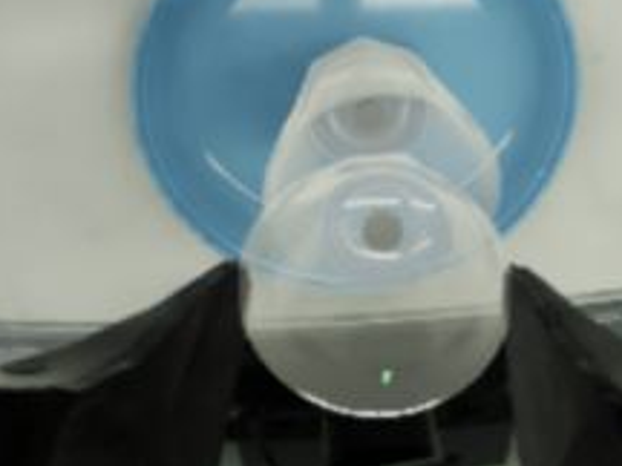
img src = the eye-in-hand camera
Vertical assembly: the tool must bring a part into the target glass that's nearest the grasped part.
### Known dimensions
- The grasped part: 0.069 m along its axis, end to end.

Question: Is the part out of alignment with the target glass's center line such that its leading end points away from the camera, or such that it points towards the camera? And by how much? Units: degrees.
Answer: 20° away

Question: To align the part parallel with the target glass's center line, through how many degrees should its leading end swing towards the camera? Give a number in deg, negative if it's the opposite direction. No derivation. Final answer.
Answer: 20

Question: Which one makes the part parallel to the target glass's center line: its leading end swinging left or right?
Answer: left

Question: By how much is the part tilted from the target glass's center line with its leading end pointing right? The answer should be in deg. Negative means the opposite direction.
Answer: 4
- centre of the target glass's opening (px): (384,200)
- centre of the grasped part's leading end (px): (384,220)
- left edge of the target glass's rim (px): (272,218)
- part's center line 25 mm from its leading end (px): (381,242)
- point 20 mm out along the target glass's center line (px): (389,234)
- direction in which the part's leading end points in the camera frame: [-0.03, -0.17, 0.99]
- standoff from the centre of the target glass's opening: 11 mm
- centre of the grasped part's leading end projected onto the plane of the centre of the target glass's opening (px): (381,202)
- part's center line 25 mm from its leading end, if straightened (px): (392,267)
